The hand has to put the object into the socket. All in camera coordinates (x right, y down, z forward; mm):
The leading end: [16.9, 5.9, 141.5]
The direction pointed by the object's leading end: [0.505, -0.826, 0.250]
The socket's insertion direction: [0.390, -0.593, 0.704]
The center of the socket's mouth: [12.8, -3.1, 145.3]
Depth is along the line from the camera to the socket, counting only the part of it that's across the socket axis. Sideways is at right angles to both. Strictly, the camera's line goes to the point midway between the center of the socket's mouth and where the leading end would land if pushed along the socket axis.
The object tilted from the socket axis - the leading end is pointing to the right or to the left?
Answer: right

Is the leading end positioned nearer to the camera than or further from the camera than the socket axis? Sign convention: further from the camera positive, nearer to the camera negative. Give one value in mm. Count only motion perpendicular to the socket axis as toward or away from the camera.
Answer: 2.1

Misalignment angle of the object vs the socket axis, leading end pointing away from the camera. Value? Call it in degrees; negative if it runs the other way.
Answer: -30

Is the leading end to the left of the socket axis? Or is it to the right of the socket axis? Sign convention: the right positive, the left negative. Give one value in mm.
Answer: 8.2
